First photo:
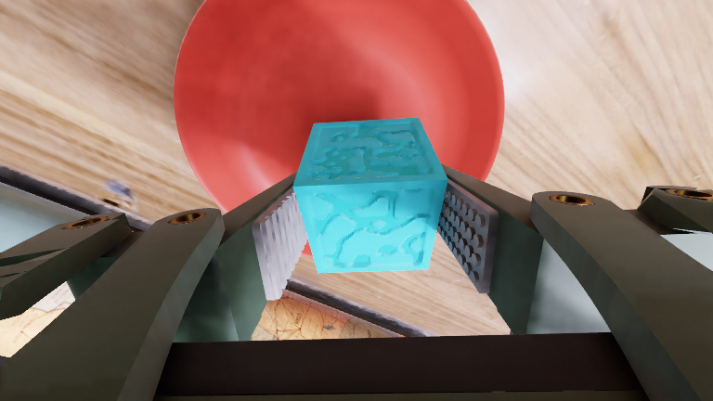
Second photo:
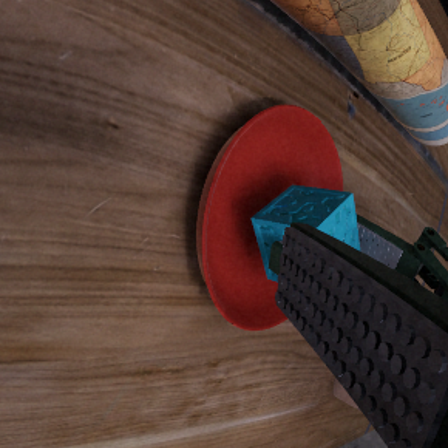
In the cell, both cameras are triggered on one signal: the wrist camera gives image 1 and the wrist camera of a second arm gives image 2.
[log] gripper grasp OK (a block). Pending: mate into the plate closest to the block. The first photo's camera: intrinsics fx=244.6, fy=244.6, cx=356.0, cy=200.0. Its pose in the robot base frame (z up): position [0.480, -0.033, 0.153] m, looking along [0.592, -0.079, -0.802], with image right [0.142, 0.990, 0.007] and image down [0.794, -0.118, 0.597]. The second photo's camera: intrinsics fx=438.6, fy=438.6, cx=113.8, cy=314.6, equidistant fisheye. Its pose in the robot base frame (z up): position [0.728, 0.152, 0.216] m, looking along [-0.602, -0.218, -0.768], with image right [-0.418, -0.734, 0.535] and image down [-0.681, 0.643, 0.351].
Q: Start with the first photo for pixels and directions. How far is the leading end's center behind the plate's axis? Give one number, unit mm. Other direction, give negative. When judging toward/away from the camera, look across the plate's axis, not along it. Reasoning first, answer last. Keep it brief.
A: The first photo: leading end at (367, 165), plate at (342, 160)
The second photo: leading end at (280, 231), plate at (287, 222)
Let g be the gap along the axis, d the offset away from the first photo's camera, and s the offset to the right in the first photo
s ≈ 14.0 mm
In the first photo it looks 1.0 mm out along the axis: 0.46 g + 0.88 d - 0.1 s = 1.0
In the second photo it looks -3.1 mm out along the axis: 0.83 g - 0.32 d - 0.46 s = -3.1
Solving: g = 4.2 mm, d = 0.5 mm
Answer: +0.5

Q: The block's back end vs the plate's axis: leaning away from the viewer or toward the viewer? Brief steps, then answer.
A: Leading end at (367, 165)
50 mm back along its center line: (371, 234)
If it were straight, that would be at (373, 228)
The difference has a component of 6.7 px away from the viewer
At about 1.9 px/mm, that's 6.7 / 1.9 = 3.5 mm
Its back end leans asin(3.5 / 50) = 4° that way, so its leading end points toward the viewer
Answer: Away

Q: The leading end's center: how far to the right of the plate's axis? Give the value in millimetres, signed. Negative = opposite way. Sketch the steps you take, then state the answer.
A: Leading end at (367, 165), plate at (342, 160)
Gap along the axis ≈ 4.3 mm
Pushed straight in, it lands at (367, 161)
Its miss has a component of 25.1 px to the right
Scale that way ≈ 1.8 px/mm
Offset = 25.1 / 1.8 = 13.9 mm
Answer: +13.9
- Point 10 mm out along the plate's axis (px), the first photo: (341, 169)
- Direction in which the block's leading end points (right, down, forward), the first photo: [0.01, -0.65, 0.76]
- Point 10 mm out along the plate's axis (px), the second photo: (298, 225)
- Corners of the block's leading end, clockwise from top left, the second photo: (250, 217), (292, 184), (305, 243), (267, 279)
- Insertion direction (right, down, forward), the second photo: [-0.54, -0.35, 0.77]
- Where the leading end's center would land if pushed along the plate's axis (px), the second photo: (275, 230)

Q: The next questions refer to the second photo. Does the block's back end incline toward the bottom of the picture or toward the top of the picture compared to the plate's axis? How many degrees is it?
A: Up, 4°

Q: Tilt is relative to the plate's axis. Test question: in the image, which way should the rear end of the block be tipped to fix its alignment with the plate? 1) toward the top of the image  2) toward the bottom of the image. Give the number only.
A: 2
